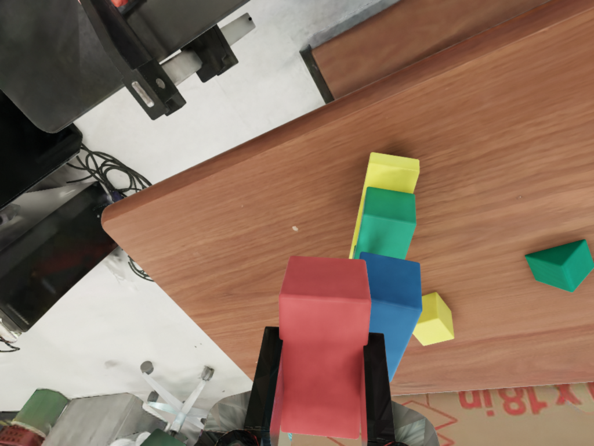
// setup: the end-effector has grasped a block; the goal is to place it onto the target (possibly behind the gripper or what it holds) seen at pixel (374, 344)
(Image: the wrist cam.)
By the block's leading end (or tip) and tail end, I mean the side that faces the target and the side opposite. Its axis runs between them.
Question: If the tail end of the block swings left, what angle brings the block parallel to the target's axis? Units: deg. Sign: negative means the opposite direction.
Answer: 6
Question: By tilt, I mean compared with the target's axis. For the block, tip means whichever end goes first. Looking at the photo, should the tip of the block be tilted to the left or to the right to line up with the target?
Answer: To the right.
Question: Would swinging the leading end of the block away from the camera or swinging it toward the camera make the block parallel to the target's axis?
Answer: toward
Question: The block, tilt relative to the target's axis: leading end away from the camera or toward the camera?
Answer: away
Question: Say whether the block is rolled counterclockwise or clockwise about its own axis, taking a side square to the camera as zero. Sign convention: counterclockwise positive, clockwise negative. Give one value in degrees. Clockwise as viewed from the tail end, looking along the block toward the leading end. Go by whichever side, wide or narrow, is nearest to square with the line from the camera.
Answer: 1
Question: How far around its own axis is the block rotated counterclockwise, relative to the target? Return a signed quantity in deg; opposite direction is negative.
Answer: 6
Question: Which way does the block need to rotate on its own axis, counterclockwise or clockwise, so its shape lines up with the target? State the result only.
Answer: clockwise
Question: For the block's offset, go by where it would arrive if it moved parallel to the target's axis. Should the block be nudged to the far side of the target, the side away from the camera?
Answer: Yes
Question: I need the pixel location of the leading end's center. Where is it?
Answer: [324, 321]
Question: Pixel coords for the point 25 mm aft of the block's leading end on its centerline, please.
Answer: [322, 364]
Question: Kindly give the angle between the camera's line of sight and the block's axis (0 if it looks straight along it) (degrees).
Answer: 36 degrees
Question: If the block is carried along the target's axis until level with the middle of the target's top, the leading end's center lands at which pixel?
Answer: [328, 300]
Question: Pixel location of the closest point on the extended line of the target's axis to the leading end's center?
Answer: [373, 366]
